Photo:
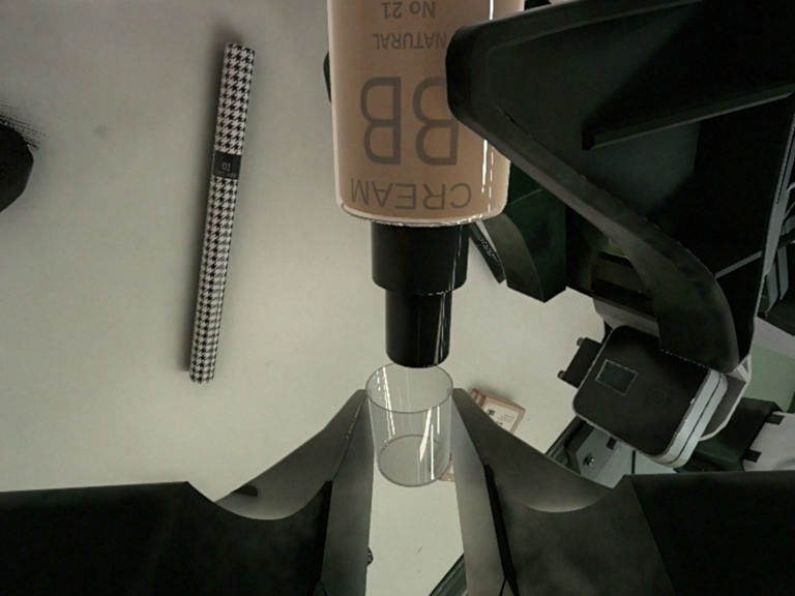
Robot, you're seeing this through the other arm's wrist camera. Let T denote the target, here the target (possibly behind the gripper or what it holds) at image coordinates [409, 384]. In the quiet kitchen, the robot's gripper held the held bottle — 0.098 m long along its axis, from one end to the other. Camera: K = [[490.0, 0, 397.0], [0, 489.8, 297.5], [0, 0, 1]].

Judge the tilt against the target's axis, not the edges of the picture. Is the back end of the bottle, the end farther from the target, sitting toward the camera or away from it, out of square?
Away from it

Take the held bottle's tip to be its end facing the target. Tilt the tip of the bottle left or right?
Right

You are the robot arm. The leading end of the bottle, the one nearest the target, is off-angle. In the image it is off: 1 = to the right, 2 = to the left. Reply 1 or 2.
2

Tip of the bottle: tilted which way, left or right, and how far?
3° to the left

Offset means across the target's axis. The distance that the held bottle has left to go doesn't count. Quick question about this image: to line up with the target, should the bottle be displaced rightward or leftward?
It should be displaced leftward.

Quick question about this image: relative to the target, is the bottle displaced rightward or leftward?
It's displaced rightward.

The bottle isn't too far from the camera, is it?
Yes, it is.
